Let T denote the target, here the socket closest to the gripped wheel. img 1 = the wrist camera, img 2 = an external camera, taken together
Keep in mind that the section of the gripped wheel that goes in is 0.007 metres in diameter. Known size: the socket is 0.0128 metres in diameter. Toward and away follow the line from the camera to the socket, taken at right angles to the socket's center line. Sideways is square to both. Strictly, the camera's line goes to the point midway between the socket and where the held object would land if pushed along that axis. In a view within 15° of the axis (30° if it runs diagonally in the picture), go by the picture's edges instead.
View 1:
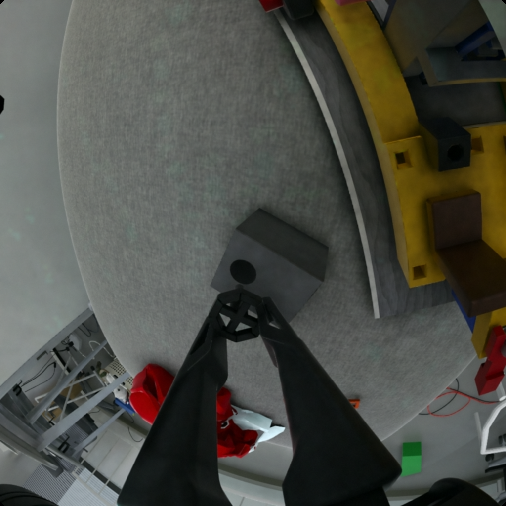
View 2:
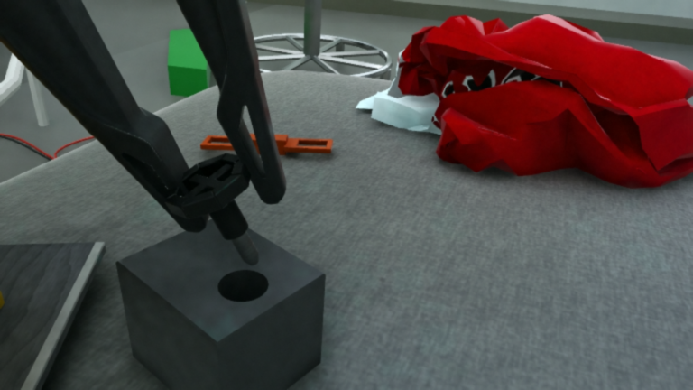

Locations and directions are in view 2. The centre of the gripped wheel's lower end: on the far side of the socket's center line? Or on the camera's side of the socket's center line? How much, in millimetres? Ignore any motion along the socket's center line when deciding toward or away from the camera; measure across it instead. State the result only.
Far side, 5 mm

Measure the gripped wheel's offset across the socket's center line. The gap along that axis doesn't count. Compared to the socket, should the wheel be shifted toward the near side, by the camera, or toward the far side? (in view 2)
Toward the near side, 5 mm.

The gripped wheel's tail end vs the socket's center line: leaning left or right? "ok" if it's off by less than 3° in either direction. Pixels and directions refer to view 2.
Left

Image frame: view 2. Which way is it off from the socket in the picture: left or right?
Right

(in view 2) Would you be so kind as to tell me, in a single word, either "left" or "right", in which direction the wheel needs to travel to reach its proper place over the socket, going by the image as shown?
left
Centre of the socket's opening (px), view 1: (242, 272)
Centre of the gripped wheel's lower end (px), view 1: (239, 286)
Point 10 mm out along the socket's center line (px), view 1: (234, 284)
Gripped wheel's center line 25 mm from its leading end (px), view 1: (238, 315)
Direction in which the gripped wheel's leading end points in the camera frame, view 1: [-0.04, -0.29, 0.95]
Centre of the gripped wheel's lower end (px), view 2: (254, 262)
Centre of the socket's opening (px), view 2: (243, 285)
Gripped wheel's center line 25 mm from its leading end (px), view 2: (210, 187)
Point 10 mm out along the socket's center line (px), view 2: (242, 253)
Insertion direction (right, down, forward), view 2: [-0.06, 0.87, 0.49]
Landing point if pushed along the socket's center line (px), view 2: (254, 272)
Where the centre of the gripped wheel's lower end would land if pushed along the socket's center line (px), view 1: (241, 282)
